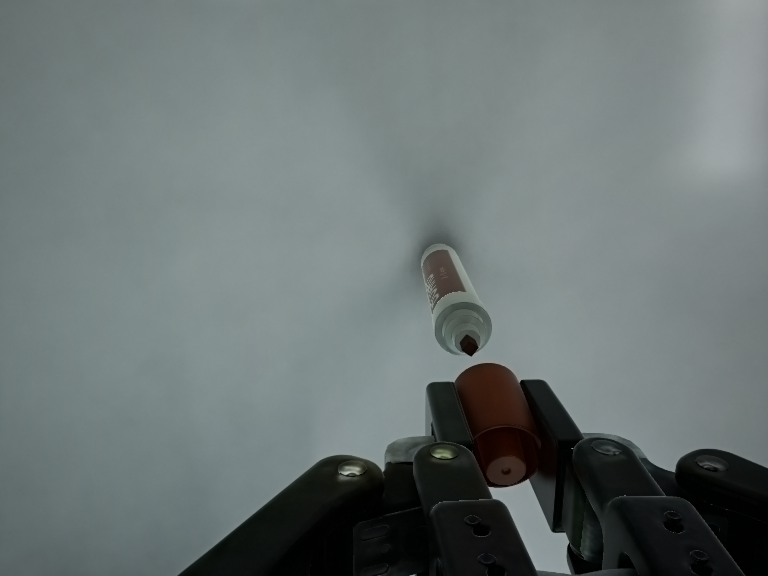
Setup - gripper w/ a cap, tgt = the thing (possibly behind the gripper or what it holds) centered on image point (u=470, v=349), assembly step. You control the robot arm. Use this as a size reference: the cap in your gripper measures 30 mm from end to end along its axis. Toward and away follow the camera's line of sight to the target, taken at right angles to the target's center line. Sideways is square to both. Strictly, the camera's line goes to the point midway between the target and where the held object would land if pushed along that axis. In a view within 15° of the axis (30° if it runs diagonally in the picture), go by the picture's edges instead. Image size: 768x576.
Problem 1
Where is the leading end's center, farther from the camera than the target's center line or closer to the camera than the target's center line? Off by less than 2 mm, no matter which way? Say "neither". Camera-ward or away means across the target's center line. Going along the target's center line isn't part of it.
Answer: farther
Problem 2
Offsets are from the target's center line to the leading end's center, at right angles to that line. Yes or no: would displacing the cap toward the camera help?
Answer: Yes
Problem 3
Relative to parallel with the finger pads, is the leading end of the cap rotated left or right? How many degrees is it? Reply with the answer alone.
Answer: right, 1°
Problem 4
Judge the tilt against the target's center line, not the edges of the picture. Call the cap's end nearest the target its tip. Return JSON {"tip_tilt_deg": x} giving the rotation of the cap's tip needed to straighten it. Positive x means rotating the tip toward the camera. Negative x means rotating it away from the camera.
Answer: {"tip_tilt_deg": -11}
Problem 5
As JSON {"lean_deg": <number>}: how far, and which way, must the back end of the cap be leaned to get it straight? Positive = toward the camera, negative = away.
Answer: {"lean_deg": 11}
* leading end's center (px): [485, 390]
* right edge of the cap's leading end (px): [518, 380]
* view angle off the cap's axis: 38°
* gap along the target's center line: 10.5 mm
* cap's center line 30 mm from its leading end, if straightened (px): [505, 447]
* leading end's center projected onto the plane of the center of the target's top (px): [479, 374]
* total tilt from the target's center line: 12°
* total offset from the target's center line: 8.3 mm
